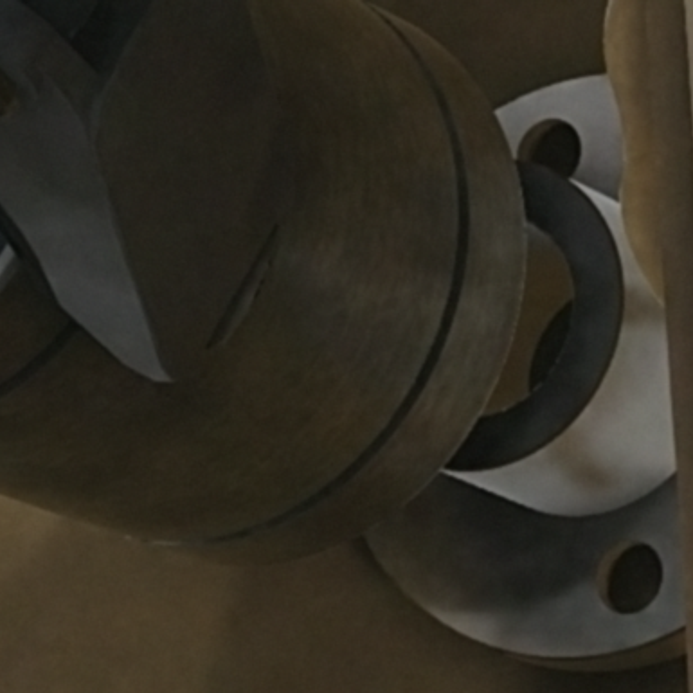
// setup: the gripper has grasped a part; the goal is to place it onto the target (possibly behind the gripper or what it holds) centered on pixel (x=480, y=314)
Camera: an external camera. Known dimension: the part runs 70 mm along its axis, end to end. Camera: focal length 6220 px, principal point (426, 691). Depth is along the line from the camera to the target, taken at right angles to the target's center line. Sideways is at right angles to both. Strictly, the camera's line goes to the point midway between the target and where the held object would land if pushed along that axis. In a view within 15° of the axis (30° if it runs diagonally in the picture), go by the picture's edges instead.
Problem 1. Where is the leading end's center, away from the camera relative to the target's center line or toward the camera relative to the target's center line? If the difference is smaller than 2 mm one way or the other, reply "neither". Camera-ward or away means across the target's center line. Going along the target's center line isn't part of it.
Away

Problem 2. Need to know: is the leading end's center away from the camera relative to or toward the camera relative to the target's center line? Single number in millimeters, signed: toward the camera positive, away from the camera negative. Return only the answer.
-14

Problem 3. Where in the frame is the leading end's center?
(276, 282)

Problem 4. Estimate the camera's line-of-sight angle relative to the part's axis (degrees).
34

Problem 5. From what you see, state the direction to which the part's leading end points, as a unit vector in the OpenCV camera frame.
[0.50, 0.16, 0.85]

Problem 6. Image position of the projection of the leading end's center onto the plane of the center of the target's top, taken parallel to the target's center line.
(334, 308)
